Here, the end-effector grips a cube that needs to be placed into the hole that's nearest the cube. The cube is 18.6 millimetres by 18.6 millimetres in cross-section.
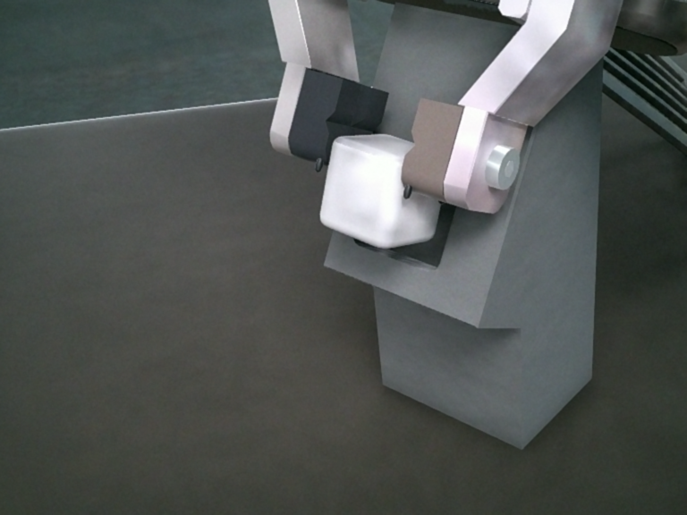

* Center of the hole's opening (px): [407, 205]
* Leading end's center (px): [411, 186]
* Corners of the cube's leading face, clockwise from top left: [386, 132], [455, 155], [437, 241], [370, 215]
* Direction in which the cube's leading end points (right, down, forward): [0.64, -0.12, 0.76]
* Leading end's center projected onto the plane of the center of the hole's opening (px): [420, 187]
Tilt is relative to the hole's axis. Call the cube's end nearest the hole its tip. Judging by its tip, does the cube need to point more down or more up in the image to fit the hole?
down
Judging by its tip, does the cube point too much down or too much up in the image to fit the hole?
up
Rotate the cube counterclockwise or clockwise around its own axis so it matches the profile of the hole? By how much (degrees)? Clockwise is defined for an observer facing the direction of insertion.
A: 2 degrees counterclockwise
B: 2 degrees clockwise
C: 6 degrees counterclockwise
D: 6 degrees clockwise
A
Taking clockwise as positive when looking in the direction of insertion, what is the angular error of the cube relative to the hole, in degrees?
2°
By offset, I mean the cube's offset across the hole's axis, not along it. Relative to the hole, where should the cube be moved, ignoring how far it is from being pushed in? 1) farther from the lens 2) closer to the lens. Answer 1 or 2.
1
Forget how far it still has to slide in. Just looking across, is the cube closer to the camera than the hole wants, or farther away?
closer
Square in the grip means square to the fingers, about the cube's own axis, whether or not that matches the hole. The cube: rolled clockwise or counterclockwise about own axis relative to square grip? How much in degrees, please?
Clockwise, 1 degree
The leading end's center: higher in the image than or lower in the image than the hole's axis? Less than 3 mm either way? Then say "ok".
Higher
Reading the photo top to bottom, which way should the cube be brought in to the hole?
Toward the bottom
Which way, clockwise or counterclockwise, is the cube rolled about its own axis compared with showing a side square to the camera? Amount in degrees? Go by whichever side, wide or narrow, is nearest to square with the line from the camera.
Clockwise, 22 degrees
